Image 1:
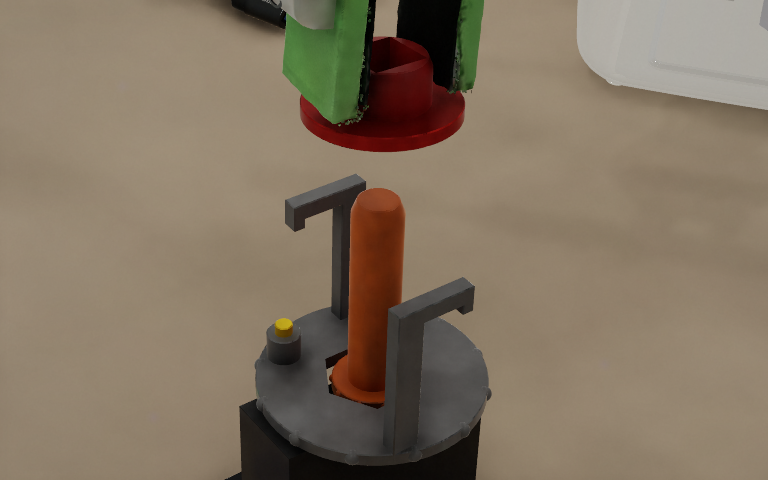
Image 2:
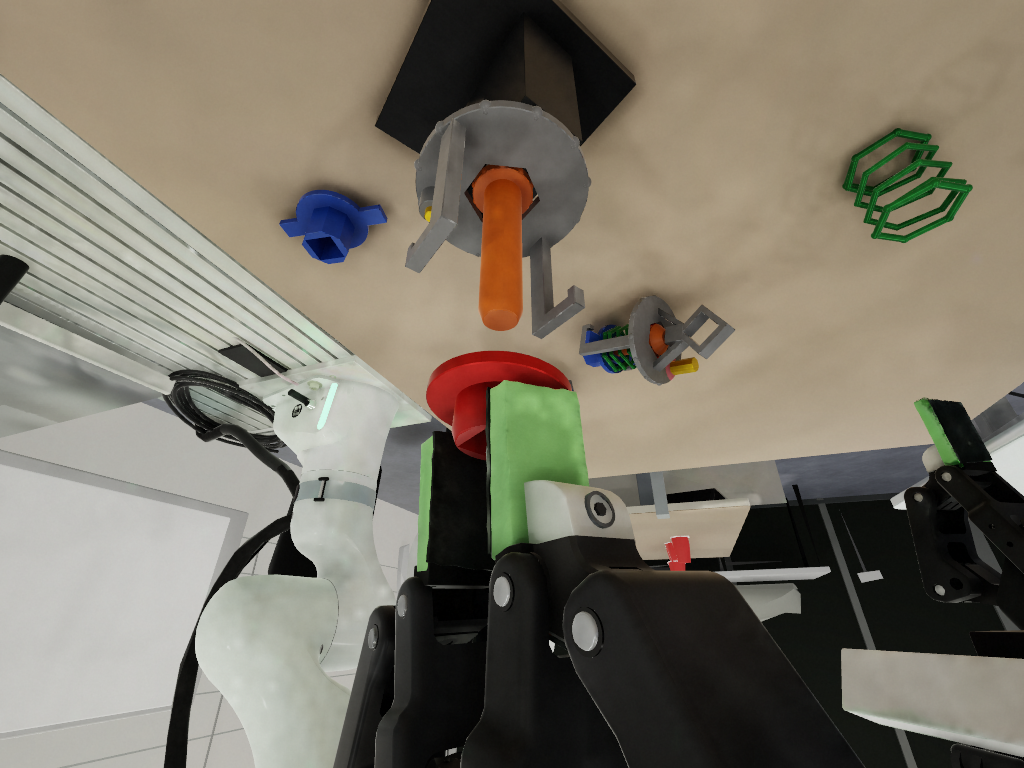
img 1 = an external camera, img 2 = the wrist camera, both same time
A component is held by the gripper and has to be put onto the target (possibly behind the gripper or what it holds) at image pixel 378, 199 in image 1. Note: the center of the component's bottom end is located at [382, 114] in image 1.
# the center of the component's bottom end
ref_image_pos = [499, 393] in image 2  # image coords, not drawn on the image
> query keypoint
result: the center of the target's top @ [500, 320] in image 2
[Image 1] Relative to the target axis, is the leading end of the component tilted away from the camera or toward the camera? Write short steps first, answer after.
If it were straight, the component would be seen about 59° from end-on
It's seen about 63° from end-on
Its rear end leans 63 - 59 = 4° away from the camera, so its leading end points toward the camera
=> toward

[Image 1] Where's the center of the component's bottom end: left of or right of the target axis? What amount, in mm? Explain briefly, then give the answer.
Leading end at [382, 114], target at [378, 199]
Gap along the axis ≈ 25.1 mm
Pushed straight on, it lands at [379, 199]
Its miss has a component of 0.9 px right
Scale that way ≈ 3.96 px/mm
Offset = 0.9 / 3.96 = 0.2 mm
=> right, 0.2 mm
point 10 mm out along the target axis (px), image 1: [379, 166]
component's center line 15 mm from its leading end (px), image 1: [383, 58]
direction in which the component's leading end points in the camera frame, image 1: [-0.02, 0.85, 0.52]
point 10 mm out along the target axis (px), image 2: [499, 347]
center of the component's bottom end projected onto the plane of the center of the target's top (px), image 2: [501, 321]
